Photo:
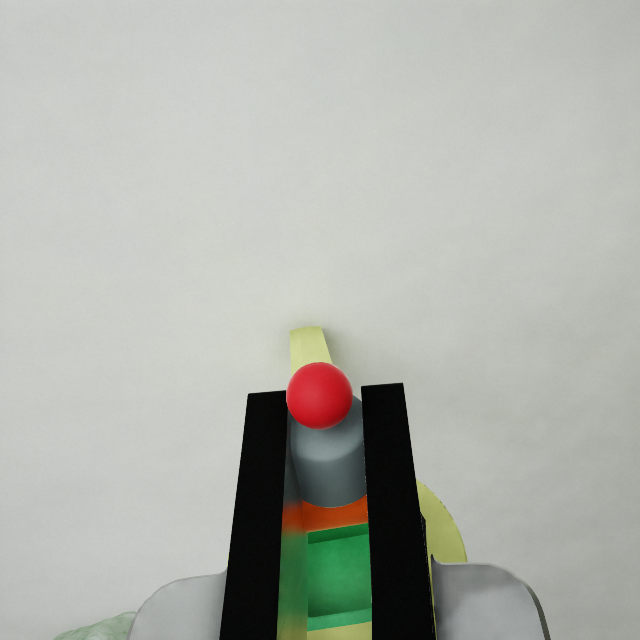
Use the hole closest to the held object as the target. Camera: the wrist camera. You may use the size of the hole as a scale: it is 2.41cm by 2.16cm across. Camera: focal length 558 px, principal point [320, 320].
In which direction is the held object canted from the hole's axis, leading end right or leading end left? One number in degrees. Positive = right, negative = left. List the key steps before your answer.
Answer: Leading end at [338, 491]
30 mm back along its center line: [315, 376]
If it were straight, that would be at [326, 375]
The difference has a component of 11.3 px left
At about 6.98 px/mm, that's 11.3 / 6.98 = 1.6 mm
Its tail end leans asin(1.6 / 30) = 3° that way, so its leading end points right
So: 3

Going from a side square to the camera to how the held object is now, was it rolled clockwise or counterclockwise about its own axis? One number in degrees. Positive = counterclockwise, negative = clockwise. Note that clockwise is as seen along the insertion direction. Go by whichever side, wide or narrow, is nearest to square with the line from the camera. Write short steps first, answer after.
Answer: Across its leading end, its midline runs from [288, 499] to [388, 483]
Square to the camera, that would run from [288, 501] to [387, 480]
So it's rolled about 3° clockwise
So: -3

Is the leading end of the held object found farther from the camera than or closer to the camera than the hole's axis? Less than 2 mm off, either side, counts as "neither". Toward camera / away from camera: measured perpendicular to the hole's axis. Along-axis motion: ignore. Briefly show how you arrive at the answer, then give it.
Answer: Leading end at [338, 491], hole at [345, 556]
Gap along the axis ≈ 23.9 mm
Pushed straight in, it lands at [344, 555]
Its miss has a component of 1.7 px farther from the camera
Scale that way ≈ 4.73 px/mm
Offset = 1.7 / 4.73 = 0.4 mm
So: neither

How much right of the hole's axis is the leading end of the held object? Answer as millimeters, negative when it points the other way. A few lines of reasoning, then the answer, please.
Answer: Leading end at [338, 491], hole at [345, 556]
Gap along the axis ≈ 23.9 mm
Pushed straight in, it lands at [344, 555]
Its miss has a component of 0.5 px left
Scale that way ≈ 4.85 px/mm
Offset = 0.5 / 4.85 = 0.1 mm
So: -0.1

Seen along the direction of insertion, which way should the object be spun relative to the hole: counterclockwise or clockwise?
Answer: It should be spun counterclockwise.

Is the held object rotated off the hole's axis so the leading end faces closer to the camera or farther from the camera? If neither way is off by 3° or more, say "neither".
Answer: neither

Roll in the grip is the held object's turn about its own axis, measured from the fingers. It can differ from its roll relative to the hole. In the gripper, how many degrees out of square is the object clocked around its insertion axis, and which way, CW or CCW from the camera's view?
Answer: 6° CCW
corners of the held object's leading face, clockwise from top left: [286, 463], [380, 448], [397, 522], [290, 539]
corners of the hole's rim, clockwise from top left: [282, 518], [390, 500], [416, 600], [292, 621]
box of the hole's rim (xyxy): [282, 500, 416, 621]
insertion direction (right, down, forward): [0.08, 0.75, 0.65]
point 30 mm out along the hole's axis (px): [337, 473]
